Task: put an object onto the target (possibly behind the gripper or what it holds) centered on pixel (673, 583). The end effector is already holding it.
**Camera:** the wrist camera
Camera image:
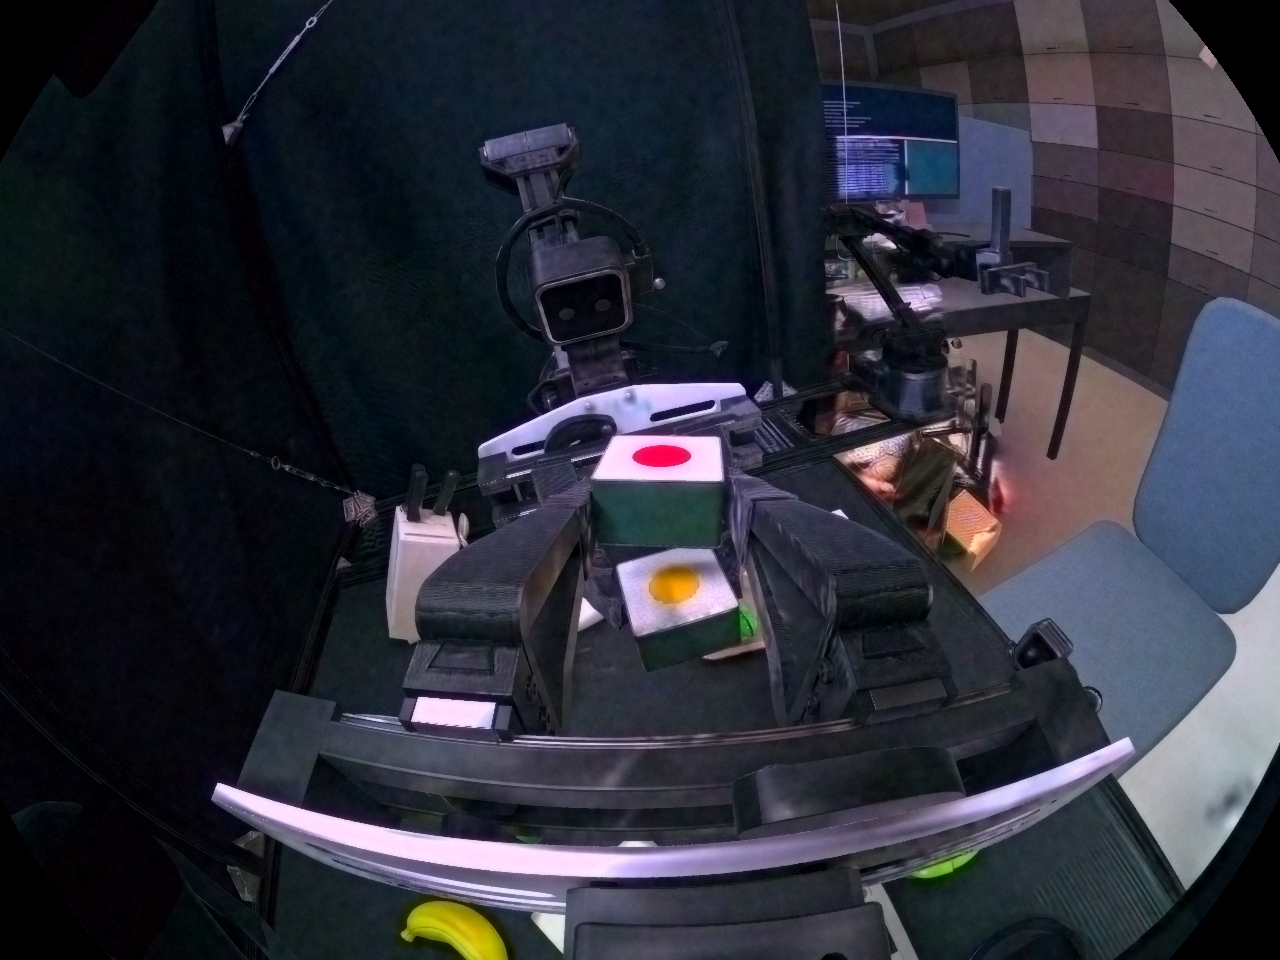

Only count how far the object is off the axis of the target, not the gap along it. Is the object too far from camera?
Yes
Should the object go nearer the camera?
Yes
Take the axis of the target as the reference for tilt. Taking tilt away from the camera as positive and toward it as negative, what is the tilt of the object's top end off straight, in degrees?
+10°
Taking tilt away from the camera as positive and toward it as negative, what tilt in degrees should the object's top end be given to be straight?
-10°
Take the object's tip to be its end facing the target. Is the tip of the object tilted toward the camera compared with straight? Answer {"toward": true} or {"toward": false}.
{"toward": true}
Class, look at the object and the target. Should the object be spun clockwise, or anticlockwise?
anticlockwise
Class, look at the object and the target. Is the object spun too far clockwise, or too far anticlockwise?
clockwise
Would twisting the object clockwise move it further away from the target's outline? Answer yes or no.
Yes
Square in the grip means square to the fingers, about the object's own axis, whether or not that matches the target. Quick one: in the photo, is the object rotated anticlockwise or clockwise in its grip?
It's rotated clockwise in its grip.
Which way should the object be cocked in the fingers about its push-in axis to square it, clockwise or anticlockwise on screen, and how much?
anticlockwise, 6°
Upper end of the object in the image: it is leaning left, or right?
right
